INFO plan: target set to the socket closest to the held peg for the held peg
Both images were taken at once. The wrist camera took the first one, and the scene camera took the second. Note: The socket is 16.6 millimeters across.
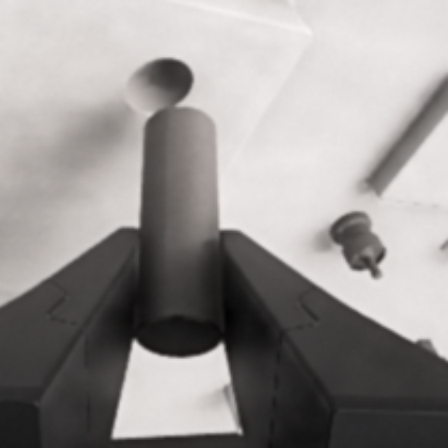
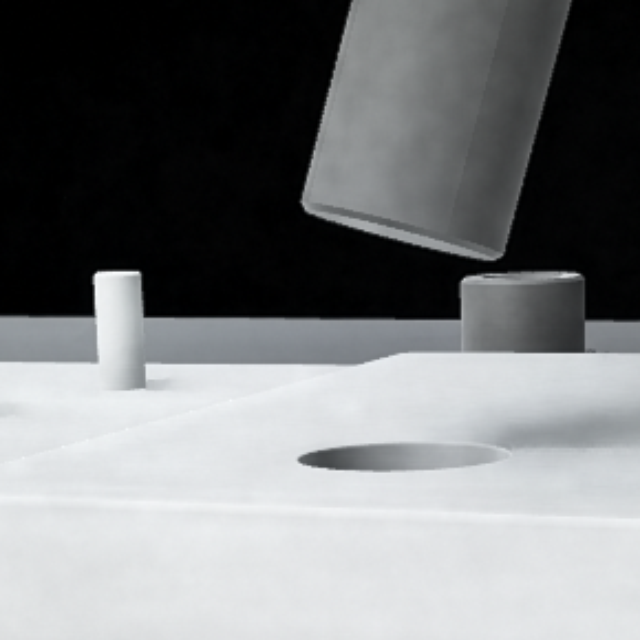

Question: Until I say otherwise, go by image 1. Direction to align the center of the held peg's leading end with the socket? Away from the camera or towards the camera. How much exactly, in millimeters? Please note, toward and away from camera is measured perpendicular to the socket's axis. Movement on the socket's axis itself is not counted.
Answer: 2.3 mm away

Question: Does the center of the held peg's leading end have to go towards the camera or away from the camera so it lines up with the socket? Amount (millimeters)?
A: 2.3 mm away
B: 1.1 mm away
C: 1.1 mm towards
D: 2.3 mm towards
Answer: A
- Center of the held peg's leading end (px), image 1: (180, 128)
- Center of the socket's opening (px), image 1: (159, 86)
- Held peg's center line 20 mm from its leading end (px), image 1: (179, 203)
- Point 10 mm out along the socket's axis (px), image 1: (170, 114)
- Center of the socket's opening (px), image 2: (404, 455)
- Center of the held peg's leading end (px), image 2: (400, 235)
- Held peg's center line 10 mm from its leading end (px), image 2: (434, 106)
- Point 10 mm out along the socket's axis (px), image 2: (401, 328)
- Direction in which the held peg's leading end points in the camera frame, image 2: [-0.25, 0.96, 0.13]
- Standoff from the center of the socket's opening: 17.3 mm
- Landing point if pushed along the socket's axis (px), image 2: (406, 459)
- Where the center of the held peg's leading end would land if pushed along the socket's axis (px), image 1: (159, 78)
